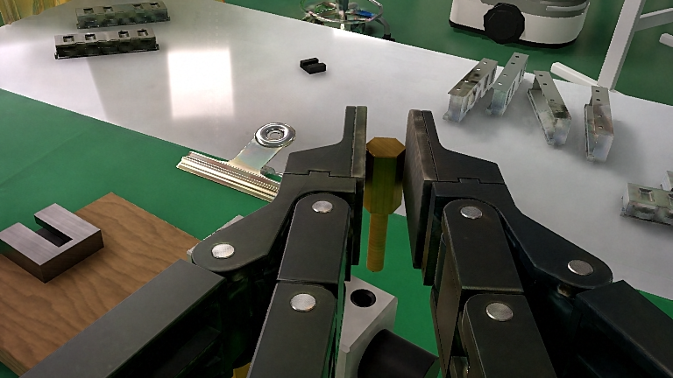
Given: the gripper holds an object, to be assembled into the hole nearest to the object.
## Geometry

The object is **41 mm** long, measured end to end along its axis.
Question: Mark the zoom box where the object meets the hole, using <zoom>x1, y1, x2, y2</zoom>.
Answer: <zoom>280, 188, 470, 378</zoom>
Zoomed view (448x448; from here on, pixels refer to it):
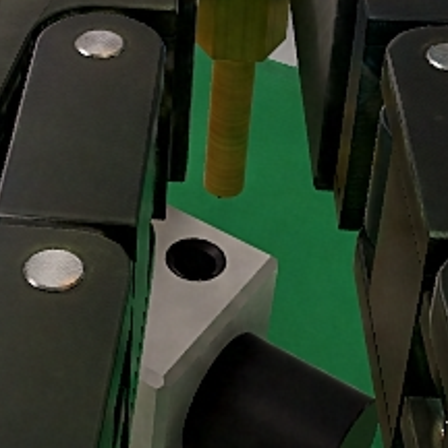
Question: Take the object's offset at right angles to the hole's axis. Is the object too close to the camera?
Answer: Yes.
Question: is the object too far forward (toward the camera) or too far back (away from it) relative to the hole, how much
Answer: too far forward, 2.5 mm
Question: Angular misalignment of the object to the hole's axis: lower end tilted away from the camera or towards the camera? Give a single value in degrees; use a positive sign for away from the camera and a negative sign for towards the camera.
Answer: -0.9
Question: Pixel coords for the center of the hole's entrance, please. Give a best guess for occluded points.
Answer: [195, 259]
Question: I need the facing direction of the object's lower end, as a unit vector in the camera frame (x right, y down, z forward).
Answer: [-0.03, 0.83, 0.56]
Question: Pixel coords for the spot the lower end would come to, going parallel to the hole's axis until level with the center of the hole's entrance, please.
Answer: [213, 275]
